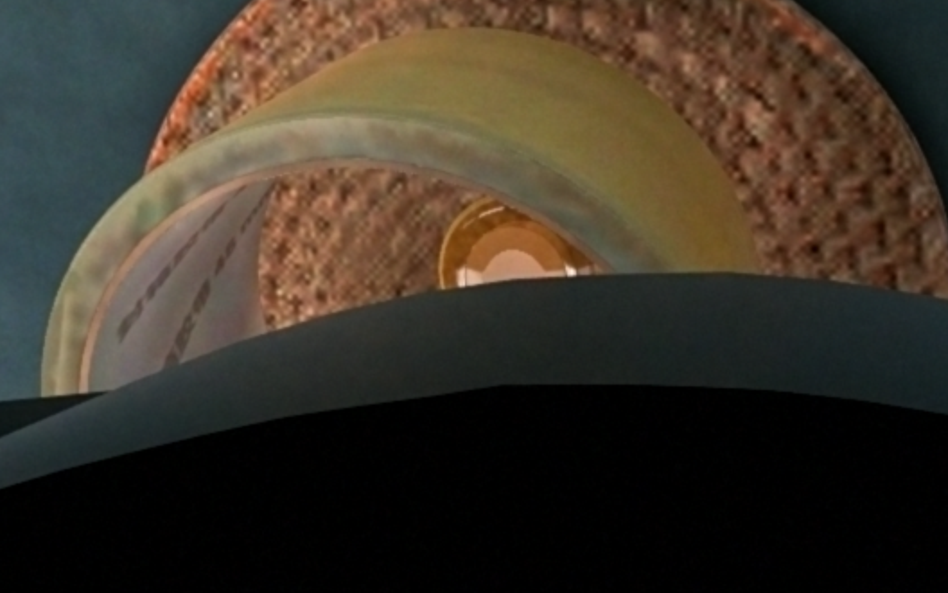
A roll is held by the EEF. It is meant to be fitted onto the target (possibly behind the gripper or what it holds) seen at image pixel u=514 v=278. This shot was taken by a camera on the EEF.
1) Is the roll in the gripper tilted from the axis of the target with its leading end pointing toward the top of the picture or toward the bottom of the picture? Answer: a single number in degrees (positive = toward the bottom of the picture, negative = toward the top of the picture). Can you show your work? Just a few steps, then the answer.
Leading end at (485, 303)
10 mm back along its center line: (470, 329)
If it were straight, that would be at (466, 320)
The difference has a component of 8.8 px toward the bottom of the picture
At about 6.23 px/mm, that's 8.8 / 6.23 = 1.4 mm
Its tail end leans asin(1.4 / 10) = 8° that way, so its leading end points toward the top of the picture
So: -8

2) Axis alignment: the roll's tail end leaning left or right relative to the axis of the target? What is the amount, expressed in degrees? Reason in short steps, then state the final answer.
Leading end at (485, 303)
10 mm back along its center line: (470, 329)
If it were straight, that would be at (466, 320)
The difference has a component of 3.7 px right
At about 6.21 px/mm, that's 3.7 / 6.21 = 0.6 mm
Its tail end leans asin(0.6 / 10) = 3° that way, so its leading end points left
So: 3° right

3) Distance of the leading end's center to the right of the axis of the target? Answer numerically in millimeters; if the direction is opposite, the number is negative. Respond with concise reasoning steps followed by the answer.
Leading end at (485, 303), target at (514, 278)
Gap along the axis ≈ 17.1 mm
Pushed straight on, it lands at (513, 279)
Its miss has a component of 1.2 px left
Scale that way ≈ 5.49 px/mm
Offset = 1.2 / 5.49 = 0.2 mm
So: -0.2

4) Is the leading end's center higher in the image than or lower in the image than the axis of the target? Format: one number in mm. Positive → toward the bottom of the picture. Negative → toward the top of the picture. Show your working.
Leading end at (485, 303), target at (514, 278)
Gap along the axis ≈ 17.1 mm
Pushed straight on, it lands at (513, 279)
Its miss has a component of 0.2 px toward the bottom of the picture
Scale that way ≈ 5.52 px/mm
Offset = 0.2 / 5.52 = 0.0 mm
So: 0.0

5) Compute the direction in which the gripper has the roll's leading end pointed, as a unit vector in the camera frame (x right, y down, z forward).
[0.15, -0.37, 0.92]
